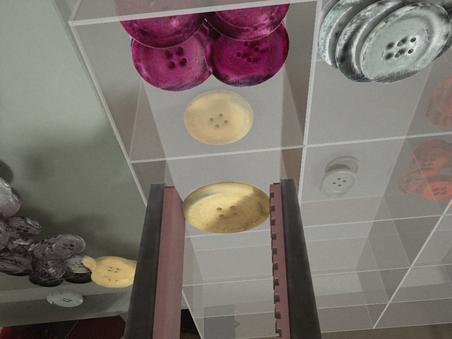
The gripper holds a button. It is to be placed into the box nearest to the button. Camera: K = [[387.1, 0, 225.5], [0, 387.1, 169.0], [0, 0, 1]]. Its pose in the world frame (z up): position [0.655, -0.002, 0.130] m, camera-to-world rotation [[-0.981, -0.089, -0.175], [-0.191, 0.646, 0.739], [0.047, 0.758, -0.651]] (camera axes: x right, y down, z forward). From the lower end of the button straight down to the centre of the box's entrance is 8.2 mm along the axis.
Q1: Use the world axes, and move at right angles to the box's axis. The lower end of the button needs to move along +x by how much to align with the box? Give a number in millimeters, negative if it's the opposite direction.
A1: 0
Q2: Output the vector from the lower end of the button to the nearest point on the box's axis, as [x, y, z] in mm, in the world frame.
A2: [-0.5, 7.7, 0.0]
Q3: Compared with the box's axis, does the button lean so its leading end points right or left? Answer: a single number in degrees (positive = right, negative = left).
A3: +1
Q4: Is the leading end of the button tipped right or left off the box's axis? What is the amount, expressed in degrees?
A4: 1° right
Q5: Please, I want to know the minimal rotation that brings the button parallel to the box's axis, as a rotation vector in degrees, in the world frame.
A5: [4, 0, 0]
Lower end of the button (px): (226, 205)
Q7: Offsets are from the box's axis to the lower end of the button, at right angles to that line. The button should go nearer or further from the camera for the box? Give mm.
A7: Further, 8 mm.
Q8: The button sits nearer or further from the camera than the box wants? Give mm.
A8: Nearer, 8 mm.
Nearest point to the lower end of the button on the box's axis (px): (223, 217)
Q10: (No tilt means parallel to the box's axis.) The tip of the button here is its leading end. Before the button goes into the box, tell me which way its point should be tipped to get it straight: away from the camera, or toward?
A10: Away
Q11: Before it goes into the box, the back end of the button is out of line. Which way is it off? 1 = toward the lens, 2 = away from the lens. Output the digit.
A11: 2
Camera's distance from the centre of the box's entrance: 14.1 cm
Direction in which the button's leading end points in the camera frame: [-0.03, -0.80, 0.60]
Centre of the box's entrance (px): (222, 198)
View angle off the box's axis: 54°
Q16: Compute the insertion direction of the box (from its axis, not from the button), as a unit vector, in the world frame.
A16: [0.00, 0.00, -1.00]
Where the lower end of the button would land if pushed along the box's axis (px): (225, 185)
